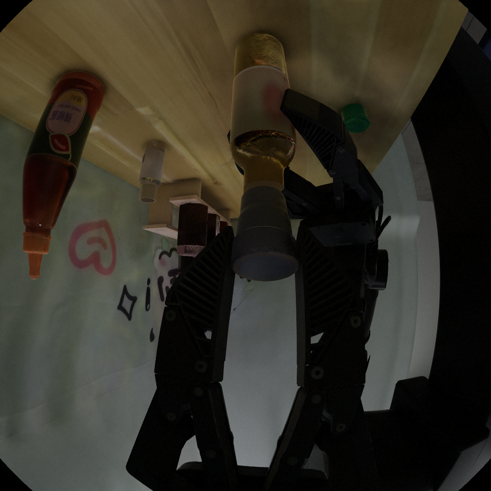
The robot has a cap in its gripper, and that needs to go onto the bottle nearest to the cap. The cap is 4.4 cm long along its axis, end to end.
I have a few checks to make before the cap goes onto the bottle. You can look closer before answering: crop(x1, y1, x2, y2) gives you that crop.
crop(200, 150, 350, 300)
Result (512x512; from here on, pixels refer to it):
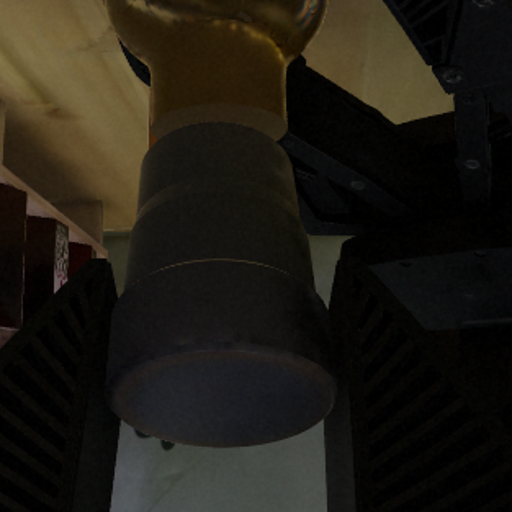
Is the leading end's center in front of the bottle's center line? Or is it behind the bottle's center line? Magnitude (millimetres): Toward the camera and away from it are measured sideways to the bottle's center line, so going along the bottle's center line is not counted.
4.5 mm in front
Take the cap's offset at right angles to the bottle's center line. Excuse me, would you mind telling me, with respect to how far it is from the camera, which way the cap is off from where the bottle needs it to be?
Too near the camera
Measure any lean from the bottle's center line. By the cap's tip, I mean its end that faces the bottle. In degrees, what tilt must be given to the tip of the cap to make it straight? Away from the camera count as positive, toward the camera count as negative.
-25°
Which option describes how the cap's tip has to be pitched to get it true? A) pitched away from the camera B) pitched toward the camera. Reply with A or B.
B
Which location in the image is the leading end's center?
[216, 175]
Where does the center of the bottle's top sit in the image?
[219, 129]
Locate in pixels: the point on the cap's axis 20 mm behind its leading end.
[217, 267]
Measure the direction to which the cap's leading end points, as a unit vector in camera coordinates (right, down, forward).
[0.04, -0.85, 0.53]
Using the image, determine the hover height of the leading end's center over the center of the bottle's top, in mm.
10.3
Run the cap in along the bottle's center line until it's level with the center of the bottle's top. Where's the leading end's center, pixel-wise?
[216, 120]
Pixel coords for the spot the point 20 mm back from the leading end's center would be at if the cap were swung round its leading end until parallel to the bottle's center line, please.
[217, 288]
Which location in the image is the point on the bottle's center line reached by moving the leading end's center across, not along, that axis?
[219, 183]
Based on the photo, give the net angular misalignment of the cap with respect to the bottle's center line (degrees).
25
